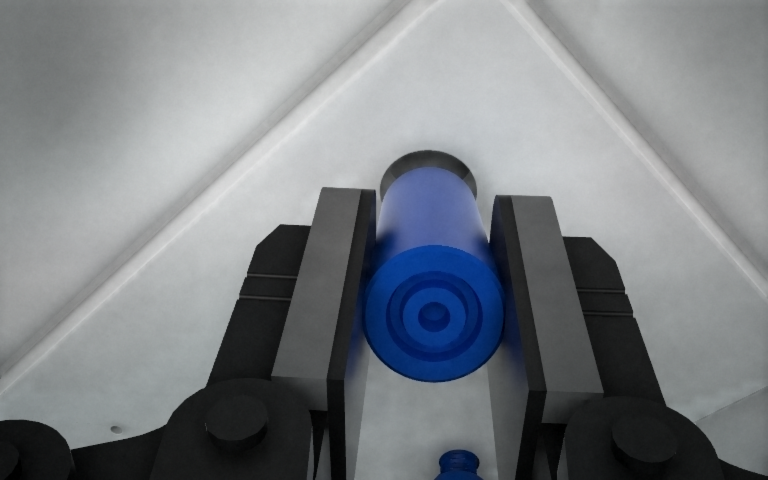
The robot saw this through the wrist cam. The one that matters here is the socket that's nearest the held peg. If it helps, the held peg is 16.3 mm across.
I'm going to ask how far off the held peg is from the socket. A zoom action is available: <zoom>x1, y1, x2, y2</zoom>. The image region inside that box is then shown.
<zoom>260, 10, 730, 480</zoom>
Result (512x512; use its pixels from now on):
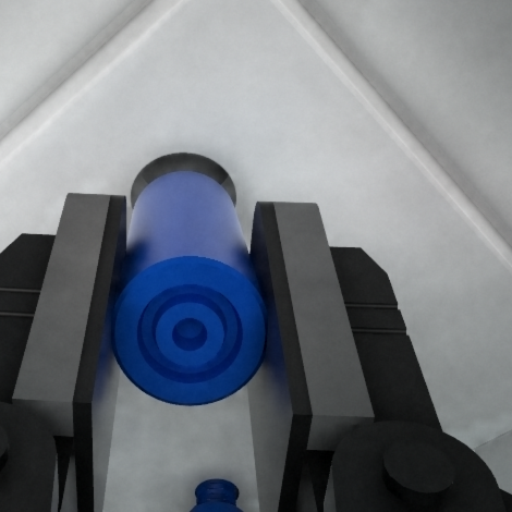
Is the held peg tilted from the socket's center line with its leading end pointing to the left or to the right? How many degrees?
Left, 1°
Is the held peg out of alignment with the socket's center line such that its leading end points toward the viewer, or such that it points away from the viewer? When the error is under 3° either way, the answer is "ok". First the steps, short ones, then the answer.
Leading end at (183,222)
30 mm back along its center line: (186,279)
If it were straight, that would be at (179,352)
The difference has a component of 63.6 px toward the viewer
At about 6.14 px/mm, that's 63.6 / 6.14 = 10.4 mm
Its tail end leans asin(10.4 / 30) = 20° that way, so its leading end points away from the viewer
Answer: Away
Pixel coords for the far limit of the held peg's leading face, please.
(182,272)
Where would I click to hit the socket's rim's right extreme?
(236,201)
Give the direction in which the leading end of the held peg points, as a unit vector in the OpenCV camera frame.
[0.04, -0.27, 0.96]
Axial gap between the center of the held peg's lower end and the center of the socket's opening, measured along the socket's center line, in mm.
5.7 mm
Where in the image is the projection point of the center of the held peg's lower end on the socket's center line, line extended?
(182,219)
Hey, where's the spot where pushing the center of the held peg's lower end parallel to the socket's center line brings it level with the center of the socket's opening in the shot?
(184,202)
